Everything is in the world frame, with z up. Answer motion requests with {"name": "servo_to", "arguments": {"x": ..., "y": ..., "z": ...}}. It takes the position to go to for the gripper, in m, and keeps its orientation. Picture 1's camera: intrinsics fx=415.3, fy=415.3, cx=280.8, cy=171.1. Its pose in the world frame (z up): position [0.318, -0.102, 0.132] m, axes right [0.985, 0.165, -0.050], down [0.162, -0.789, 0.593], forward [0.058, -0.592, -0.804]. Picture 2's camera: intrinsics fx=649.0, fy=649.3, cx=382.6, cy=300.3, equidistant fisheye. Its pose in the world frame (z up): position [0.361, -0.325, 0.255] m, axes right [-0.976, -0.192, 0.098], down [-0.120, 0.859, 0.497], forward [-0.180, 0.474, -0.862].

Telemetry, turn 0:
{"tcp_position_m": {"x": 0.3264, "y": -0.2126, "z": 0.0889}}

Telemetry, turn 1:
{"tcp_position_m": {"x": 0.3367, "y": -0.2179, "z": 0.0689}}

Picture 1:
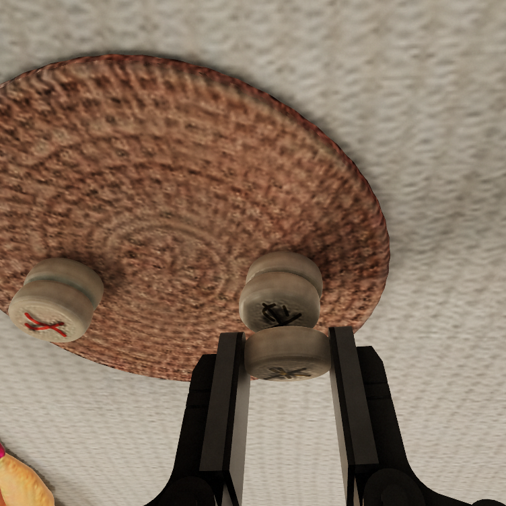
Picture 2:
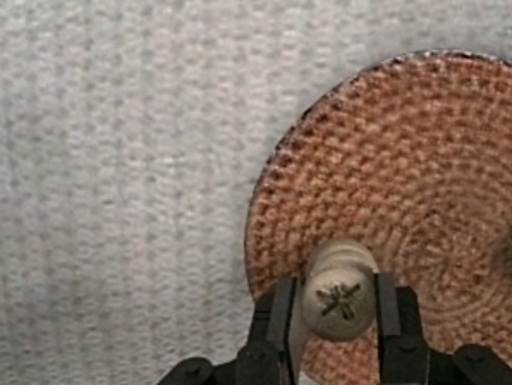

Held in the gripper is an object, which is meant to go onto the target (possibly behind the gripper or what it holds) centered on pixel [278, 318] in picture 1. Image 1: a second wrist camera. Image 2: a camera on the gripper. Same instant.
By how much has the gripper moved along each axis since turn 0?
{"x": 0.0103, "y": -0.0053, "z": -0.0200}
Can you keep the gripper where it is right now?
{"name": "servo_to", "arguments": {"x": 0.3367, "y": -0.2179, "z": 0.0689}}
